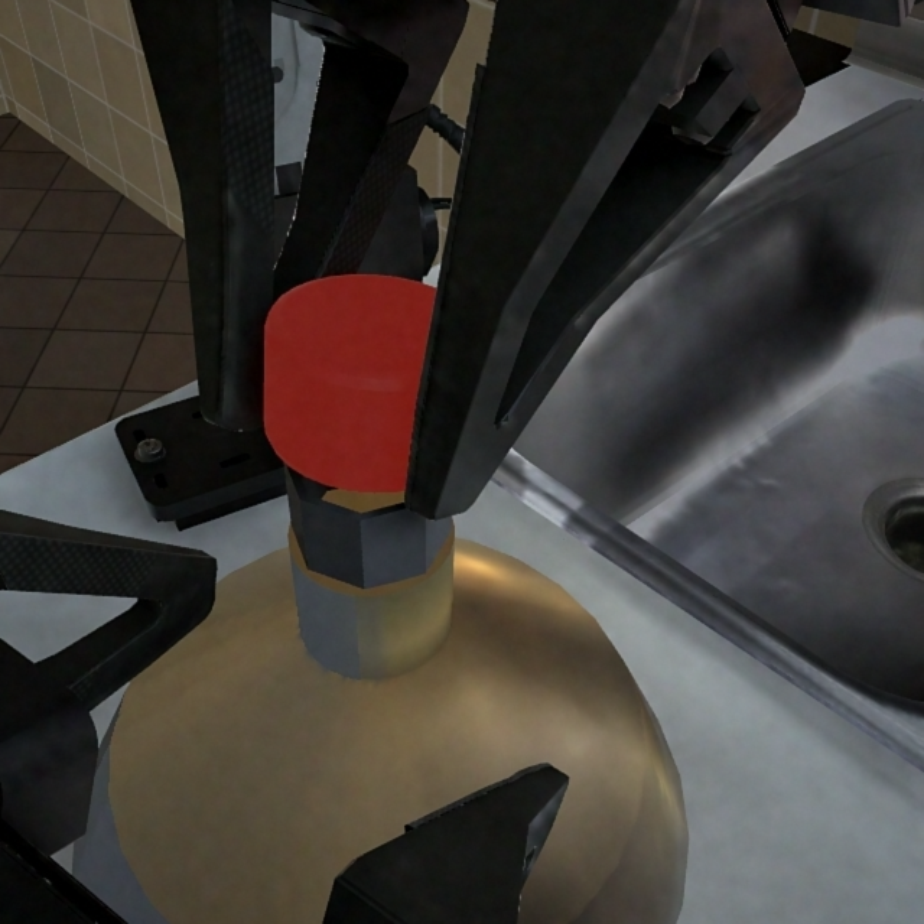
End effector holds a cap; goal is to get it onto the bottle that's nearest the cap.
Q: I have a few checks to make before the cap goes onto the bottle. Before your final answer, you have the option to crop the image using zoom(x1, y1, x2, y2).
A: zoom(230, 300, 560, 630)
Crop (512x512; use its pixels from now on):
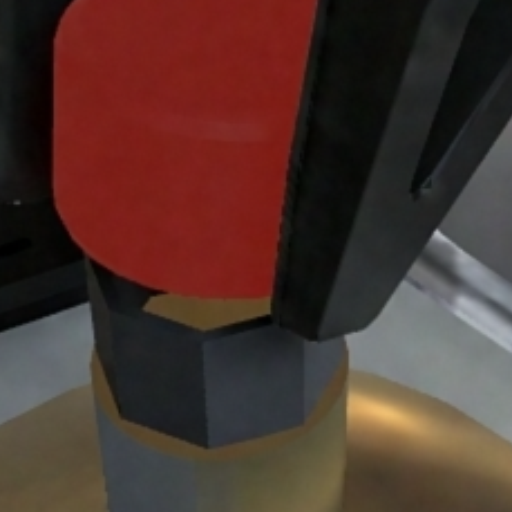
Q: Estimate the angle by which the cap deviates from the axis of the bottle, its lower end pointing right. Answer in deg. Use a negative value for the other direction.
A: -6
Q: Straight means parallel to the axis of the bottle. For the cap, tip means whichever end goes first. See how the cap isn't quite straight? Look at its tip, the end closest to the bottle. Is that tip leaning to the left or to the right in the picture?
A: Left
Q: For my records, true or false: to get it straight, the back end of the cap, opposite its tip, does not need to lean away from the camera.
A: True
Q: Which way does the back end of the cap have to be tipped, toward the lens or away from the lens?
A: Toward the lens
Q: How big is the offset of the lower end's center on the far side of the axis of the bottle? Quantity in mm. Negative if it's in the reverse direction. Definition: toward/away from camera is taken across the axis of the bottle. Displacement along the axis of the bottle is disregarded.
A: 0
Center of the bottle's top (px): (214, 245)
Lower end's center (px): (216, 208)
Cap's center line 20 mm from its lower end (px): (231, 29)
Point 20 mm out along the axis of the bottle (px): (205, 87)
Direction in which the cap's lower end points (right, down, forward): [-0.12, 0.81, 0.58]
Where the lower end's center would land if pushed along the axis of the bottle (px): (218, 246)
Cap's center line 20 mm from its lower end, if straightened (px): (208, 43)
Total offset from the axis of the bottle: 1 mm
